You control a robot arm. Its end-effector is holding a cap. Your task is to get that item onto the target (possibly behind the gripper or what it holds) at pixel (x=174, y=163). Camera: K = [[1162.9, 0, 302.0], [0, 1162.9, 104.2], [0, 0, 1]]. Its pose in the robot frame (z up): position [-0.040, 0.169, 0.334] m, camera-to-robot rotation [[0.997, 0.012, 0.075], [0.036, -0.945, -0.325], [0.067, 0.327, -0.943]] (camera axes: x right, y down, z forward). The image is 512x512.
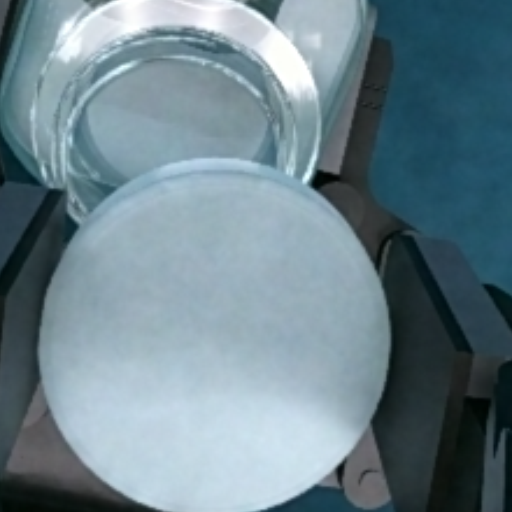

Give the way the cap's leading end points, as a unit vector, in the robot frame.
[-0.01, -0.28, -0.96]
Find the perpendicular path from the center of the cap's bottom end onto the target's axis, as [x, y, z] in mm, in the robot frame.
[-6.0, 7.3, 0.0]
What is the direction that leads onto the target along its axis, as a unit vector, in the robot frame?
[0.00, 0.00, -1.00]
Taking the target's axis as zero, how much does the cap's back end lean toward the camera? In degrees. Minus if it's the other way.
16
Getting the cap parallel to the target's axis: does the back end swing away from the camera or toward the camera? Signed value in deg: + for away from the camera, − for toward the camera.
16
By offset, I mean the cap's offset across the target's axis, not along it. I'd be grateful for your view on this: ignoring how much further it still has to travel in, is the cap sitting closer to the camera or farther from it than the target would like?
farther
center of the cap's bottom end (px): (215, 321)
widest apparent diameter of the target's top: 231 px
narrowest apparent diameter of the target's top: 210 px
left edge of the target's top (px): (57, 157)
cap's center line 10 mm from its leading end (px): (216, 343)
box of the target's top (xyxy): [57, 52, 288, 265]
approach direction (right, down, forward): [-0.07, -0.33, 0.94]
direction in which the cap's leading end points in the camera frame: [-0.09, -0.05, 0.99]
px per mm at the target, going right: 7.1
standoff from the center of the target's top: 31.8 mm
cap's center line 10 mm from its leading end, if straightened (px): (215, 367)
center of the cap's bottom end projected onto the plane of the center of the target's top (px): (216, 210)
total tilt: 16 degrees
